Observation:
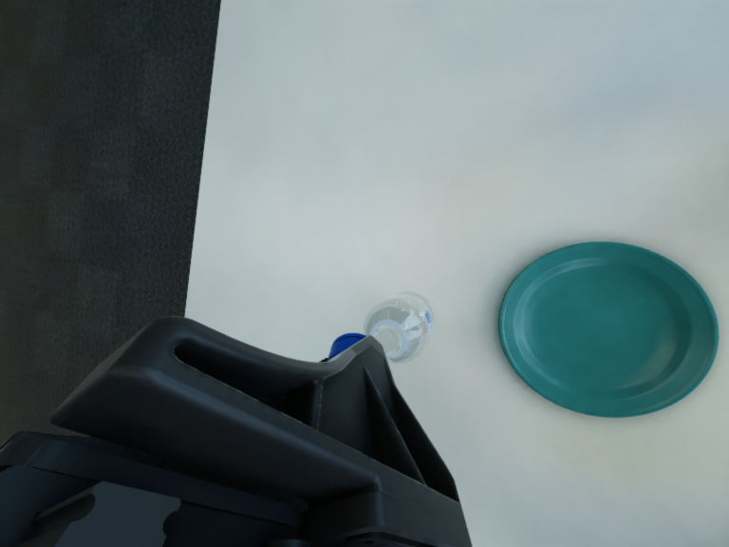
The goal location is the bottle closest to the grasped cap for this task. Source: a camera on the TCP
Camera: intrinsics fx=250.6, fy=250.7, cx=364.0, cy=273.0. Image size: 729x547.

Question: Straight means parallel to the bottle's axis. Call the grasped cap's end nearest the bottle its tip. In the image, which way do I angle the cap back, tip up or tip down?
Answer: Tip down
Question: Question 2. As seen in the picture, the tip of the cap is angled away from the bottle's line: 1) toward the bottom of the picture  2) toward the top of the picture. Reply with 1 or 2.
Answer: 2
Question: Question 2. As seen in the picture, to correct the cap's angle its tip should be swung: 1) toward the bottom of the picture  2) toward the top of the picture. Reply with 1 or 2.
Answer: 1
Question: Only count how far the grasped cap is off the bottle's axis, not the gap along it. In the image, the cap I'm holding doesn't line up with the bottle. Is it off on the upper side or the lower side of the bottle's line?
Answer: upper
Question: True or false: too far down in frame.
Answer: False
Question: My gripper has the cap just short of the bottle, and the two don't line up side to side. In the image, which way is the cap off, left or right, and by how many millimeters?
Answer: Left, 6 mm
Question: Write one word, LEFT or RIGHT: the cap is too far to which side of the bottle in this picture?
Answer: LEFT
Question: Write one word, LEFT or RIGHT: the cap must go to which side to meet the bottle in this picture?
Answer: RIGHT
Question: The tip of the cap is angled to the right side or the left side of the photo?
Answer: It is angled to the left side.
